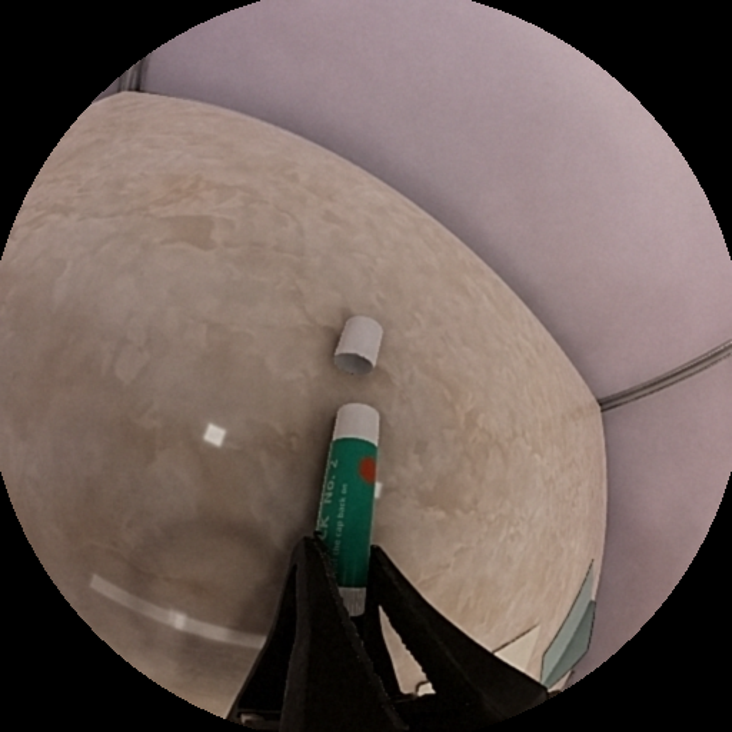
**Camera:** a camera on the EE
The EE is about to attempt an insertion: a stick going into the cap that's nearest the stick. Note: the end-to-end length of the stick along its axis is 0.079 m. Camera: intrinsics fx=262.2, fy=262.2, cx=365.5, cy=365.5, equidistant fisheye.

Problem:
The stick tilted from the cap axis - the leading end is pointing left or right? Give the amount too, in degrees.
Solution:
left, 6 deg
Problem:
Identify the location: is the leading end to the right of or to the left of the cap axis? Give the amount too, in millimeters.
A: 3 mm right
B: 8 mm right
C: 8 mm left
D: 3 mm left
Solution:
B
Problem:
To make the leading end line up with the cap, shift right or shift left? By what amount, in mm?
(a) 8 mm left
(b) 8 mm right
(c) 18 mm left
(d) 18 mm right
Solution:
a
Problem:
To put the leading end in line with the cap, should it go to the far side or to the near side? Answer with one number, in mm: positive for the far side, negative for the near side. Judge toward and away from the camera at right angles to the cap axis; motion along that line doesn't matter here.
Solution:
-2
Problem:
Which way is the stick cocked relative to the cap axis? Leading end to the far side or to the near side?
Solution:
far side
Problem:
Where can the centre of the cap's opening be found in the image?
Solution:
[353, 364]
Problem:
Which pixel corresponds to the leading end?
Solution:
[358, 414]
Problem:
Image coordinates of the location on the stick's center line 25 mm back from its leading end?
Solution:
[351, 469]
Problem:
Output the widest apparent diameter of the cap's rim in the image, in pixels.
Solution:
40 px
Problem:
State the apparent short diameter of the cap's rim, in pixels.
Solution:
20 px
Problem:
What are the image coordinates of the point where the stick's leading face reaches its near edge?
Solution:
[361, 403]
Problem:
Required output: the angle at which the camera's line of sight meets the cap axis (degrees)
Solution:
60 deg
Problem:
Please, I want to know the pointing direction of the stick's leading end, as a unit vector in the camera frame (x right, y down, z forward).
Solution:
[0.09, -0.73, 0.67]
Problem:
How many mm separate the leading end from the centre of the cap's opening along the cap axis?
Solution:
22 mm
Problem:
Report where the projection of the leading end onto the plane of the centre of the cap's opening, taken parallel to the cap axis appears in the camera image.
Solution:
[369, 370]
